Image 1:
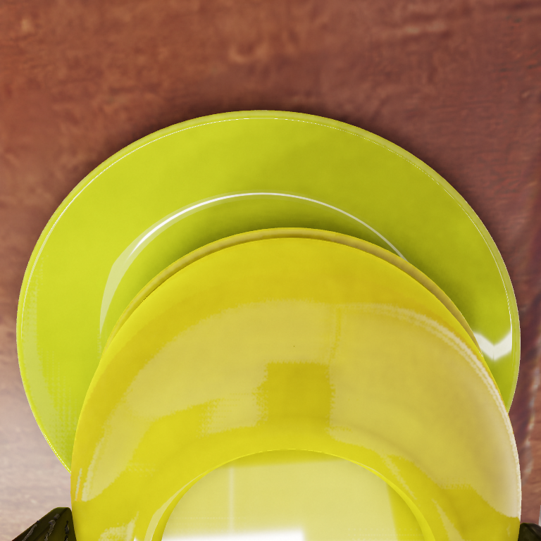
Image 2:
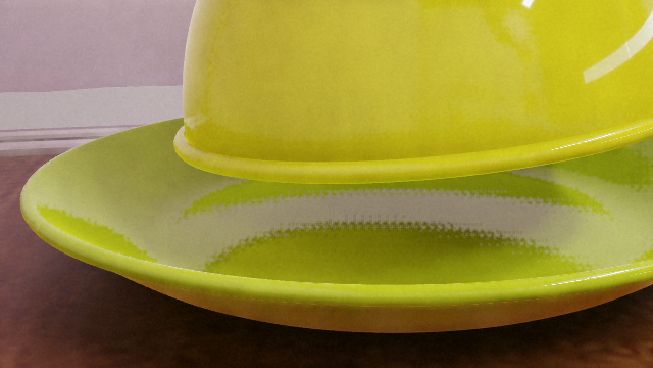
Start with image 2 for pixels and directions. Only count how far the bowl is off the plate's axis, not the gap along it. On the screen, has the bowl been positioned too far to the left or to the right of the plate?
It has been positioned too far to the right.

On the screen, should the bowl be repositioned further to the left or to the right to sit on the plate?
It should be repositioned further to the left.

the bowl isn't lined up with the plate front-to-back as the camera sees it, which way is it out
back, away from the camera

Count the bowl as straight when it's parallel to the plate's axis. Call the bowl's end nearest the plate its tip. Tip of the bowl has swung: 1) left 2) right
2

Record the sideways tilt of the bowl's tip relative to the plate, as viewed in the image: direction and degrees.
Right, 5°

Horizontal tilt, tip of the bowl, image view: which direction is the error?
Right
